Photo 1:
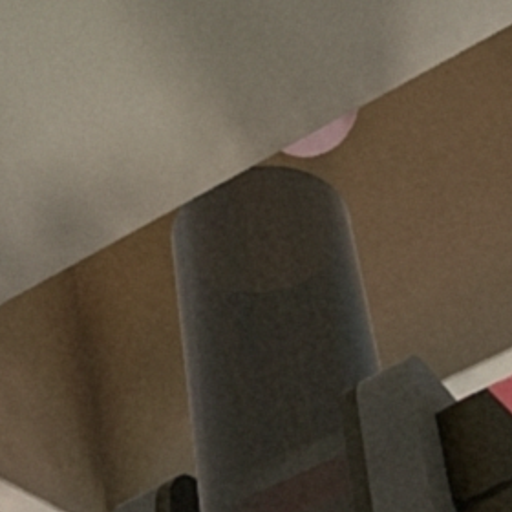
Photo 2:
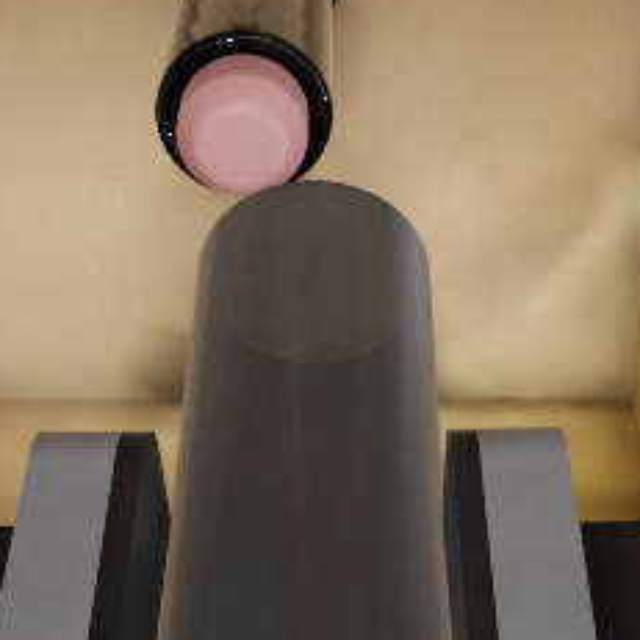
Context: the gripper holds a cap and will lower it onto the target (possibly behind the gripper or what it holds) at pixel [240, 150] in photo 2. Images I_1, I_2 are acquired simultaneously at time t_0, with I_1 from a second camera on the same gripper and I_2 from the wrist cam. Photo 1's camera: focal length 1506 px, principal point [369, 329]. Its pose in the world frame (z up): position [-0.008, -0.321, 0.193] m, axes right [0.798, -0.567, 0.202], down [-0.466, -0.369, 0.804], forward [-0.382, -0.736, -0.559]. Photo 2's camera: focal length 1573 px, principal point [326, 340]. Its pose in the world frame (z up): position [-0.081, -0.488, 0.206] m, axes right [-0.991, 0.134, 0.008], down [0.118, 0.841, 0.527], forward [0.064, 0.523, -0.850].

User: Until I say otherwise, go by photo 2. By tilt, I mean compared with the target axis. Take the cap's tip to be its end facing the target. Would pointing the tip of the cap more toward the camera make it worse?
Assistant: Yes
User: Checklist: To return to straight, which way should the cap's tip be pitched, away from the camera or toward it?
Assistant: The tip should be pitched 7° away from the camera.
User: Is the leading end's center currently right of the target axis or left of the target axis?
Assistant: Right
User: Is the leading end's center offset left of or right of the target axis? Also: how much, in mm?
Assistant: Right, 7 mm
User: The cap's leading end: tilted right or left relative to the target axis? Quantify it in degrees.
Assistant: Right, 1°
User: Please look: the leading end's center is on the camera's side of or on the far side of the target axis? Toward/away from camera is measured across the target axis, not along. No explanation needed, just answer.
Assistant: Far side
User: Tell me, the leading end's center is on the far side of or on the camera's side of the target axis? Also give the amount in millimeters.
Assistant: Far side, 4 mm
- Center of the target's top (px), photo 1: [311, 133]
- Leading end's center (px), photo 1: [261, 232]
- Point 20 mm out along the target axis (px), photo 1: [346, 275]
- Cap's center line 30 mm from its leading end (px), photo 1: [298, 462]
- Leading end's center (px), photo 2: [313, 276]
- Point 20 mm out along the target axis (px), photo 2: [230, 262]
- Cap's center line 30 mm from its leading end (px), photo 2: [307, 550]
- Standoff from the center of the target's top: 14 mm
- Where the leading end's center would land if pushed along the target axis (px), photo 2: [313, 199]
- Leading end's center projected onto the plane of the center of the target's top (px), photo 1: [241, 135]
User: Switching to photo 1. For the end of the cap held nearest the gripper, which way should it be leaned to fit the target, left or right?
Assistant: right
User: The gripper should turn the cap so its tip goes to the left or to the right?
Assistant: So the tip goes to the left.
